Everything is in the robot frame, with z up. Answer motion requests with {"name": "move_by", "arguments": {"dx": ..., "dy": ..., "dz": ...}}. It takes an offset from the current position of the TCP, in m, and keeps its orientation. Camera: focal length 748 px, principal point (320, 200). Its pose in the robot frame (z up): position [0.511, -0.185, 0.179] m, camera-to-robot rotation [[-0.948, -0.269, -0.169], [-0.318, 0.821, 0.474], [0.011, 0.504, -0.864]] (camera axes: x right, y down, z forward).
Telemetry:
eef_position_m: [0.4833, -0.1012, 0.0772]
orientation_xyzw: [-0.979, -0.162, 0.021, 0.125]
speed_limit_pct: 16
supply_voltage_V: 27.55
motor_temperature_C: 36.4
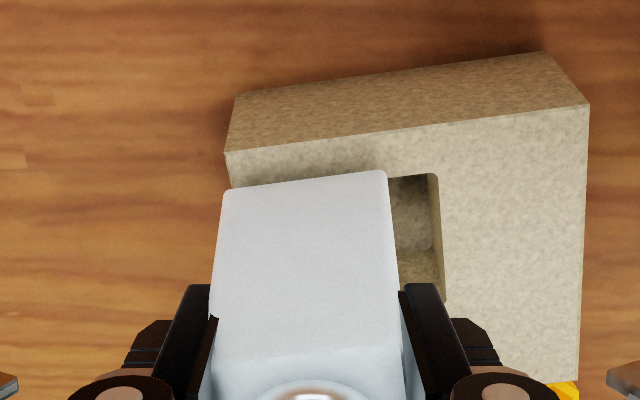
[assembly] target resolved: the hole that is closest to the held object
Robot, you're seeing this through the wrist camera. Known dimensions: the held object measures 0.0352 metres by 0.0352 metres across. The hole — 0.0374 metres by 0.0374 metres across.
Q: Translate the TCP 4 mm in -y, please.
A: {"name": "move_by", "arguments": {"dx": 0.0000, "dy": -0.0040, "dz": 0.0000}}

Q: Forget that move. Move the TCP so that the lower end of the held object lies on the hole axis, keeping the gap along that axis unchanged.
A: {"name": "move_by", "arguments": {"dx": -0.0121, "dy": 0.0012, "dz": 0.0000}}
